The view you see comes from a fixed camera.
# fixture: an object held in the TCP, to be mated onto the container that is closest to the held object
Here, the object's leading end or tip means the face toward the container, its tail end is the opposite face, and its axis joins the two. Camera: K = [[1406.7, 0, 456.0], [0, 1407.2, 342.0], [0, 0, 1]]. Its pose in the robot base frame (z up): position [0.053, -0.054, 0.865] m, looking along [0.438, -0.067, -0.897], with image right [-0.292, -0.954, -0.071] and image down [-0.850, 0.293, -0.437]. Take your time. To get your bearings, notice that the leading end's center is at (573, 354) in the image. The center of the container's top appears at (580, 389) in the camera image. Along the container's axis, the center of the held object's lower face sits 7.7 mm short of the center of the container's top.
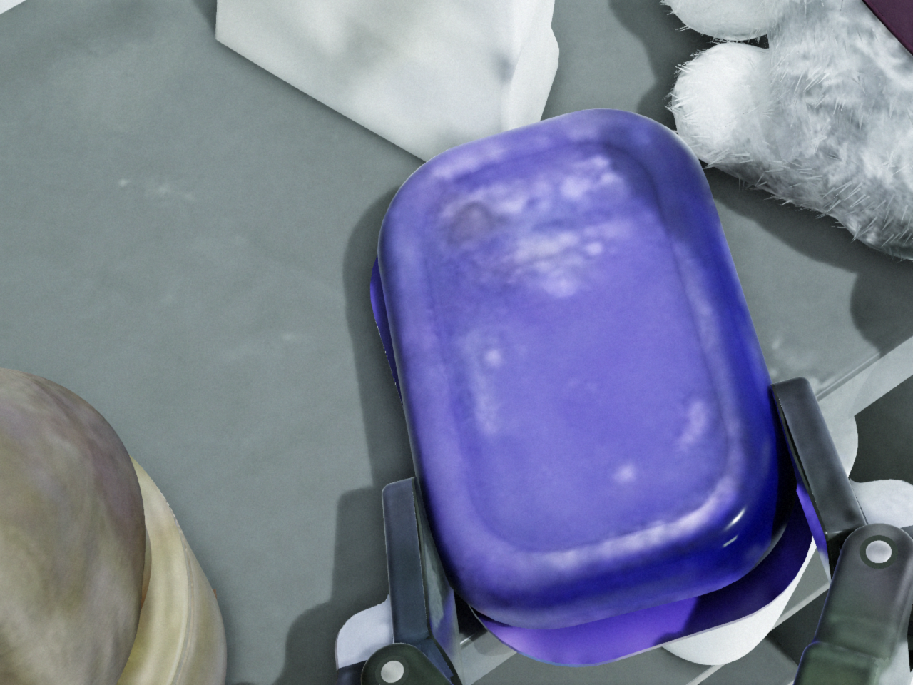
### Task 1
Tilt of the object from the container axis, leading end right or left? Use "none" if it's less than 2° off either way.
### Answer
Right
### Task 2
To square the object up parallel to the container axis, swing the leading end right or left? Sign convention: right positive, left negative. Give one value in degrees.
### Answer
-9.6
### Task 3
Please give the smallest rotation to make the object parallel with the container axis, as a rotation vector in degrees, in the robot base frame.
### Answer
[9, -3, 0]
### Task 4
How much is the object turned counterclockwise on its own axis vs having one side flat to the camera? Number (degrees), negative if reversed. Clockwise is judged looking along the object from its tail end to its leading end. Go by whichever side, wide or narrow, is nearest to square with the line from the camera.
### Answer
-6.6
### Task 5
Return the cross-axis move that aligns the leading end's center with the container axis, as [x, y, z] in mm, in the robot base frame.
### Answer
[-4.6, -0.1, 0.0]
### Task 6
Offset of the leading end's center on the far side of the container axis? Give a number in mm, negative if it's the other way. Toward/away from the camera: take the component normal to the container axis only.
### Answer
4.3
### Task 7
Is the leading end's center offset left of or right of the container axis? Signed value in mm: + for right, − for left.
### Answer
-1.7
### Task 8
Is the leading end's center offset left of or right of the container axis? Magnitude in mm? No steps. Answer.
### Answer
1.7 mm left
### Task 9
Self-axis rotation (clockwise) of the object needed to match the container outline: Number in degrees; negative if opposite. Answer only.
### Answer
-6.4
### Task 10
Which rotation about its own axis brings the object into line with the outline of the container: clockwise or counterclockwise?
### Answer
Counterclockwise
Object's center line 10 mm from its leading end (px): (564, 332)
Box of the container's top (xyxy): [370, 160, 812, 661]
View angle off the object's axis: 26.9°
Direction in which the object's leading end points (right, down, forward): [0.24, 0.43, 0.87]
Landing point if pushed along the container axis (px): (572, 370)
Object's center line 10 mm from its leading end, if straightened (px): (573, 332)
